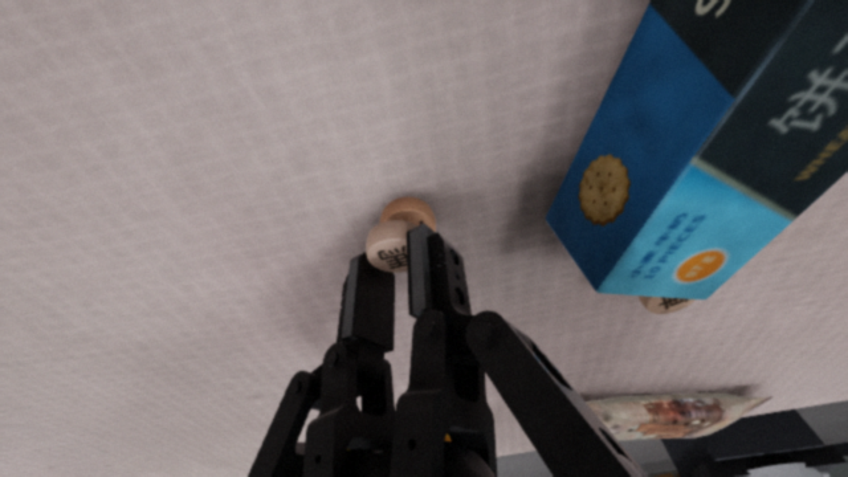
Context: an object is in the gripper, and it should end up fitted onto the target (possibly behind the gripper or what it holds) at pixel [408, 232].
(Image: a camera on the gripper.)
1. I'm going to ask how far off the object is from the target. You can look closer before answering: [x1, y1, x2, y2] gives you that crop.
[330, 190, 470, 330]
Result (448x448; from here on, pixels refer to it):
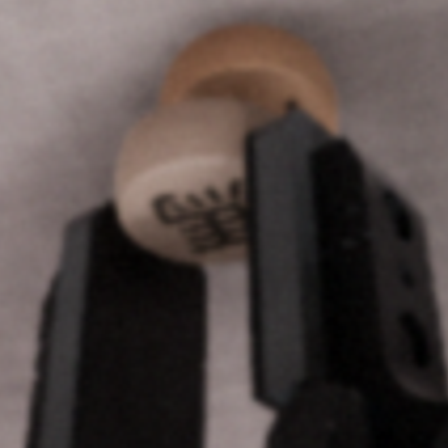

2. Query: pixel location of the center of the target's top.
(249, 136)

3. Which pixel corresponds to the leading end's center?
(212, 153)

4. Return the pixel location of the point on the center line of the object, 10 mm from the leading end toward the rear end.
(212, 214)

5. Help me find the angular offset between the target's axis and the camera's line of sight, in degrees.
40

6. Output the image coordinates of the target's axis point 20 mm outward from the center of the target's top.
(254, 239)

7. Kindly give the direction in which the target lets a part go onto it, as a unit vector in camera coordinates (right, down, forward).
[-0.07, -0.66, 0.75]

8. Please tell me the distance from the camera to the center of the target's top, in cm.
15.2 cm

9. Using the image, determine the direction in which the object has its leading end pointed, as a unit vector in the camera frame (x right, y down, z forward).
[-0.05, -0.79, 0.61]

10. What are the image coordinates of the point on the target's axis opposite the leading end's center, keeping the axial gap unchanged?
(250, 156)

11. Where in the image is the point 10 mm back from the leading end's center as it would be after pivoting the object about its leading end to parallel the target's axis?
(213, 204)

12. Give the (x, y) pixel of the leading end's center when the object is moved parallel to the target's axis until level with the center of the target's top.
(212, 133)

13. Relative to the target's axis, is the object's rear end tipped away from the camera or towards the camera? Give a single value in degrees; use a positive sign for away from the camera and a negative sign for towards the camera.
11

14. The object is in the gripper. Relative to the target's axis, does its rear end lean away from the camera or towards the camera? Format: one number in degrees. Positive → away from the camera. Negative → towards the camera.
11
